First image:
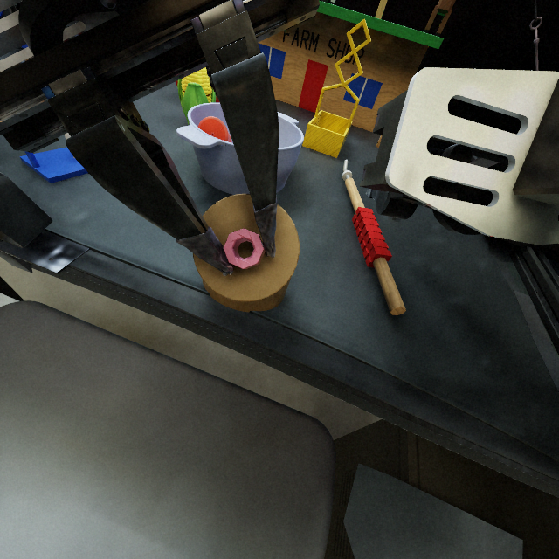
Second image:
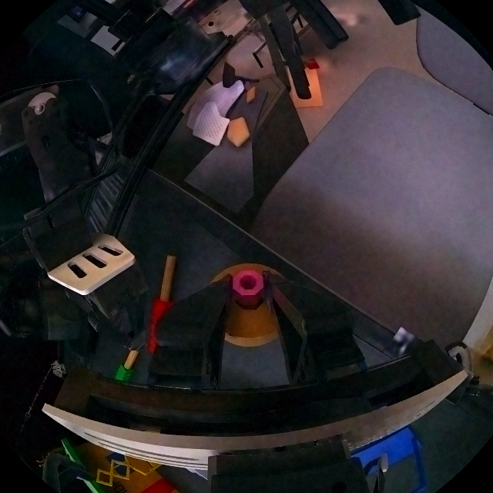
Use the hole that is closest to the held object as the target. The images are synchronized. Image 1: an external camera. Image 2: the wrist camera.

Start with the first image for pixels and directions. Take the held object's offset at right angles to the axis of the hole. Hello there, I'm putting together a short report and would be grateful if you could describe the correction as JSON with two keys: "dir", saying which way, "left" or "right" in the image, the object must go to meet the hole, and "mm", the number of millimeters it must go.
{"dir": "left", "mm": 1.1}

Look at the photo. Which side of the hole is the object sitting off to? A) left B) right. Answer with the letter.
B

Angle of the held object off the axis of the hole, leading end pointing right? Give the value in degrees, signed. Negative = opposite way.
0
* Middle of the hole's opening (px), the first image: [245, 248]
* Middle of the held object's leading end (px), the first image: [246, 250]
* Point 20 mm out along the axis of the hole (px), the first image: [239, 244]
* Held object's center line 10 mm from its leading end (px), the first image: [244, 249]
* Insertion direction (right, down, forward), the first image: [0.01, -0.05, 1.00]
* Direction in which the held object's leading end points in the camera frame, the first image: [0.01, -0.05, 1.00]
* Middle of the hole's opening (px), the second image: [249, 296]
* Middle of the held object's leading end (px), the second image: [248, 292]
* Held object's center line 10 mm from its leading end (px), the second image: [248, 284]
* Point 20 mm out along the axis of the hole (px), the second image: [248, 280]
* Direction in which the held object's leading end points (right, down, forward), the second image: [0.02, 0.71, 0.70]
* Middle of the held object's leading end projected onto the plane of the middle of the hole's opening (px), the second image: [248, 294]
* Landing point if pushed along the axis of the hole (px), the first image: [247, 250]

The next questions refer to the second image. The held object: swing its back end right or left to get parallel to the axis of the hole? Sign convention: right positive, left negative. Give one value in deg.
0
